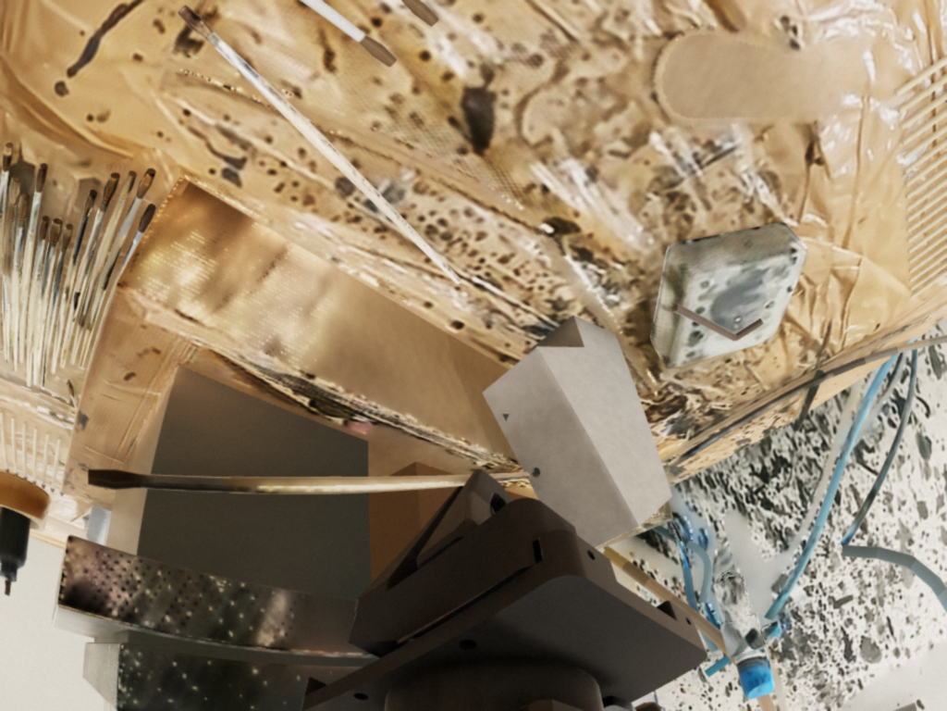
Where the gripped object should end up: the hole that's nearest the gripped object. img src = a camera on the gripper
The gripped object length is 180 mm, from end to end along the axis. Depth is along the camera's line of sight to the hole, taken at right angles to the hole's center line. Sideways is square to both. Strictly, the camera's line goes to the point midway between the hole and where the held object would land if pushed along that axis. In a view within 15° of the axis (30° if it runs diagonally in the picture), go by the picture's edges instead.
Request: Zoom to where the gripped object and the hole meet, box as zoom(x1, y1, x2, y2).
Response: zoom(480, 420, 580, 520)
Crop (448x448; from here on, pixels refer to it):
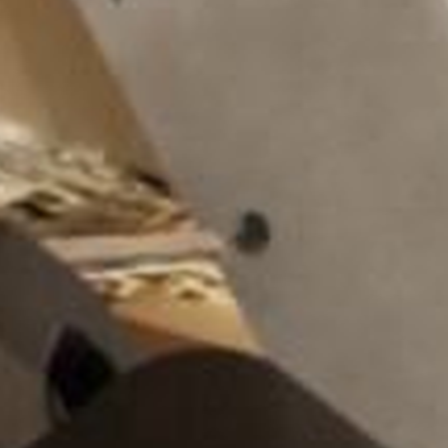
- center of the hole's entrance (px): (250, 233)
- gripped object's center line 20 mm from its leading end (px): (88, 258)
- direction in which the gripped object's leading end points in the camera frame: [0.71, 0.13, 0.69]
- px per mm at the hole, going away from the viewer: 7.6
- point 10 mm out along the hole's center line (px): (198, 252)
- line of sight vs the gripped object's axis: 39 deg
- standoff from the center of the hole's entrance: 7.3 mm
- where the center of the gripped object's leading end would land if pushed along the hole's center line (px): (253, 233)
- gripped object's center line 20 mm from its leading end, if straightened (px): (103, 289)
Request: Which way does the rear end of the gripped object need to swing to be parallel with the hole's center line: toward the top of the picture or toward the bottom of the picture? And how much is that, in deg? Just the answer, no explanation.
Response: down, 10 deg
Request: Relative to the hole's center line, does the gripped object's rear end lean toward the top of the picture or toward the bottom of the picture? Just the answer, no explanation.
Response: up
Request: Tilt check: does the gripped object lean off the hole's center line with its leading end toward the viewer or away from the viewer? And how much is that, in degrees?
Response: toward, 2 deg
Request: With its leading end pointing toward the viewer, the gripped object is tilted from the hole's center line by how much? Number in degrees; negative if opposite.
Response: 2
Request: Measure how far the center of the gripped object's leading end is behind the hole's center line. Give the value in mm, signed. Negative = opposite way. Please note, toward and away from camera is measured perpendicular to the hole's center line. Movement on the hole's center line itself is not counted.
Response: -0.4
